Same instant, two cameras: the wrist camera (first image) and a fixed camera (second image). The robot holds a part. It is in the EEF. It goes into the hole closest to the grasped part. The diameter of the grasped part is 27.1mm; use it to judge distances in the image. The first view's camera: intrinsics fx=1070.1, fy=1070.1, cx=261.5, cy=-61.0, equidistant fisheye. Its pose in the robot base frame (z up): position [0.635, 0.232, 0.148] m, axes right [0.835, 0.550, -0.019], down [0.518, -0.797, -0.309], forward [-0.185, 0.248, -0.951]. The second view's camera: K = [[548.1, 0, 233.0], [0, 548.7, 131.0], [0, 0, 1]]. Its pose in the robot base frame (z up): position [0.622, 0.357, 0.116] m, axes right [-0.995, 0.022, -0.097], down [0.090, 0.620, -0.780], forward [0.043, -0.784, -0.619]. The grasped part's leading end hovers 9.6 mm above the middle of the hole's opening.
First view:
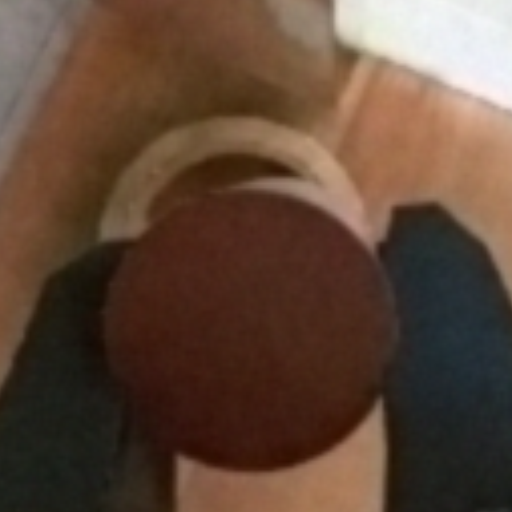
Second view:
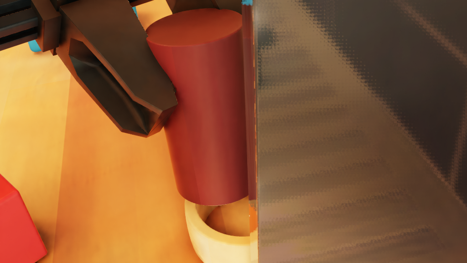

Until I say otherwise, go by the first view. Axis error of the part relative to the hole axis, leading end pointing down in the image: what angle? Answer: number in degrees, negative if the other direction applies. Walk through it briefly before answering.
Leading end at (279, 274)
50 mm back along its center line: (248, 333)
If it were straight, that would be at (278, 273)
The difference has a component of 59.9 px down in the image
At about 10.7 px/mm, that's 59.9 / 10.7 = 5.6 mm
Its rear end leans asin(5.6 / 50) = 6° that way, so its leading end points up in the image
So: -6
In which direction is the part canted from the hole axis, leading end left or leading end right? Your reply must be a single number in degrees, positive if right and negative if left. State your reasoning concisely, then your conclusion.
Leading end at (279, 274)
50 mm back along its center line: (248, 333)
If it were straight, that would be at (278, 273)
The difference has a component of 29.4 px left
At about 10.91 px/mm, that's 29.4 / 10.91 = 2.7 mm
Its rear end leans asin(2.7 / 50) = 3° that way, so its leading end points right
So: 3
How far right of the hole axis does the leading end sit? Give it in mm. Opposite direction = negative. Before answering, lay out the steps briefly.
Leading end at (279, 274), hole at (233, 250)
Gap along the axis ≈ 9.6 mm
Pushed straight in, it lands at (279, 274)
Its miss has a component of 46.4 px right
Scale that way ≈ 6.81 px/mm
Offset = 46.4 / 6.81 = 6.8 mm
So: 6.8
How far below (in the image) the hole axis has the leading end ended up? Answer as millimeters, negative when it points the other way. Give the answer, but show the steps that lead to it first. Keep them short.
Leading end at (279, 274), hole at (233, 250)
Gap along the axis ≈ 9.6 mm
Pushed straight in, it lands at (279, 274)
Its miss has a component of 24.1 px down in the image
Scale that way ≈ 6.71 px/mm
Offset = 24.1 / 6.71 = 3.6 mm
So: 3.6
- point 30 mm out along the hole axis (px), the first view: (222, 244)
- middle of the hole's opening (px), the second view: (245, 196)
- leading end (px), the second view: (219, 178)
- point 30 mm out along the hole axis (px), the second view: (237, 123)
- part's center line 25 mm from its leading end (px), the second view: (208, 109)
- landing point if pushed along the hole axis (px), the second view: (222, 200)
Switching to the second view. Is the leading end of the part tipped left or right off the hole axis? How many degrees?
0 degrees
